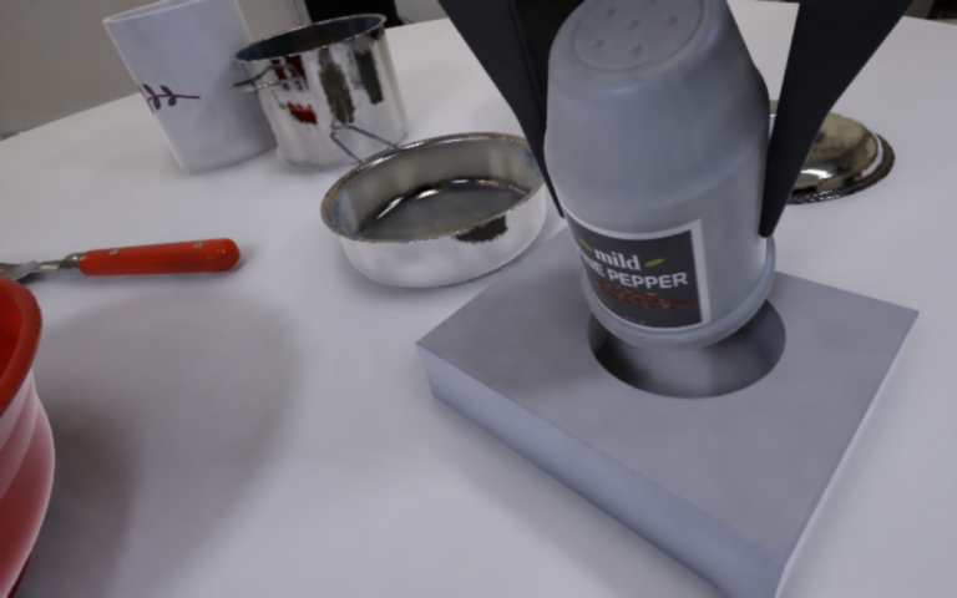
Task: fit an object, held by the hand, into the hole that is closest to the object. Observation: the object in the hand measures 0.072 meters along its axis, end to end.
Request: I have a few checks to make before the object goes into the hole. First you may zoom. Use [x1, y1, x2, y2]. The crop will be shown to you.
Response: [367, 0, 957, 590]
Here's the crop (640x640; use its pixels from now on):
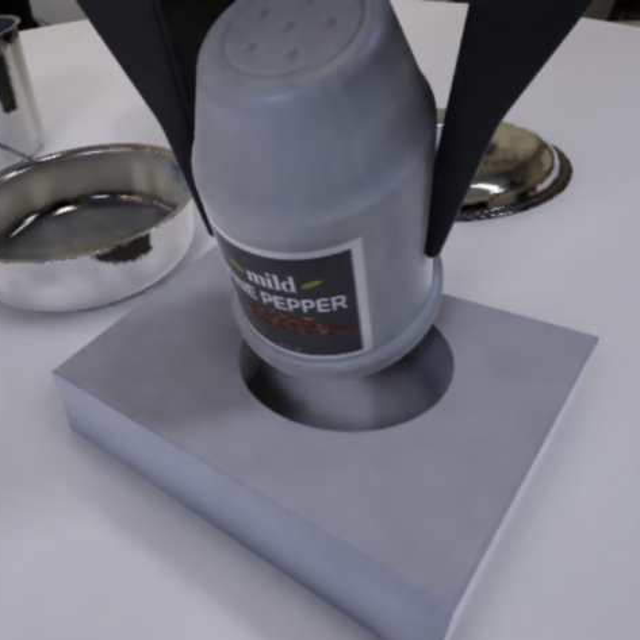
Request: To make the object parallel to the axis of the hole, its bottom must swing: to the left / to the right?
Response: left
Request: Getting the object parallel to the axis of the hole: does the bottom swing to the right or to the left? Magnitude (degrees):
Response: left, 5°
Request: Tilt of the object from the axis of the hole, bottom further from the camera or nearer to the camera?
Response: further
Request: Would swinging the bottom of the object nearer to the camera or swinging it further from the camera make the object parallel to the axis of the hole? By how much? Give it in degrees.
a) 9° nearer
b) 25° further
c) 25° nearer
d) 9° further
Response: c
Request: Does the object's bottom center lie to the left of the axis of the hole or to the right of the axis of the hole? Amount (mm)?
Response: left, 2.7 mm
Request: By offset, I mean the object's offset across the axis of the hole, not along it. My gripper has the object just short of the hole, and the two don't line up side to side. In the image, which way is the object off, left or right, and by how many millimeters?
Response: Left, 2.7 mm
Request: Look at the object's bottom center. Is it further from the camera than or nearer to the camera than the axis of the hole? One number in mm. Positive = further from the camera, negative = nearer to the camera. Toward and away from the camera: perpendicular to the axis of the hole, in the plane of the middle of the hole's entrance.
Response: 8.3
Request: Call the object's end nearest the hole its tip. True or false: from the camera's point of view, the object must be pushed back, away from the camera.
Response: False
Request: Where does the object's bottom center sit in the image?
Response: (332, 290)
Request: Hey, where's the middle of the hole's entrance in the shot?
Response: (340, 353)
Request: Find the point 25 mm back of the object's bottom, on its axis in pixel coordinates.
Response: (323, 229)
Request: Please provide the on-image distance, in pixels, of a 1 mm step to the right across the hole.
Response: 4.5
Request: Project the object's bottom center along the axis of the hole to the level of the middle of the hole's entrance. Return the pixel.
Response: (330, 330)
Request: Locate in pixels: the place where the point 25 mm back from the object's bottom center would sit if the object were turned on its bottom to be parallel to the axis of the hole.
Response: (336, 193)
